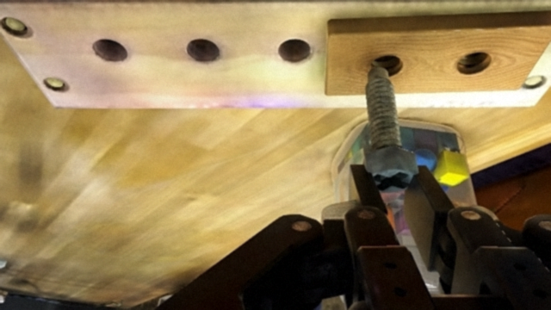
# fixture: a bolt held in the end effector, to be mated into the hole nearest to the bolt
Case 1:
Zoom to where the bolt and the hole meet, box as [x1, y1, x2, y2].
[330, 50, 450, 170]
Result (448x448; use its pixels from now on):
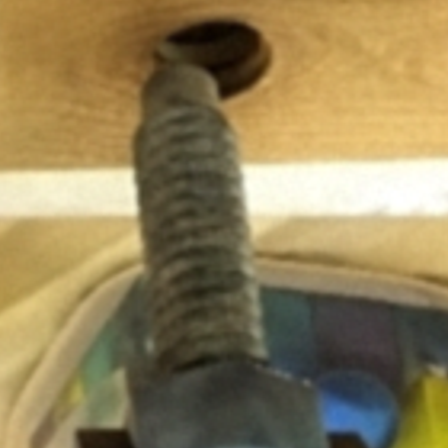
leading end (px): (177, 86)
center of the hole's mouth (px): (209, 63)
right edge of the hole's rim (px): (271, 52)
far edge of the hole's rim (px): (214, 101)
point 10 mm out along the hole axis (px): (219, 133)
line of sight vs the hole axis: 50.5 deg
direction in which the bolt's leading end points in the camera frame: [0.02, -0.86, 0.51]
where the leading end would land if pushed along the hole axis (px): (173, 56)
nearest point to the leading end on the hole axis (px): (213, 94)
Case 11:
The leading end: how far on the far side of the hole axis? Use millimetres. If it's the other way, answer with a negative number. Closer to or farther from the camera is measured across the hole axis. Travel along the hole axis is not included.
-2
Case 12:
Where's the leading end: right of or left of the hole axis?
left
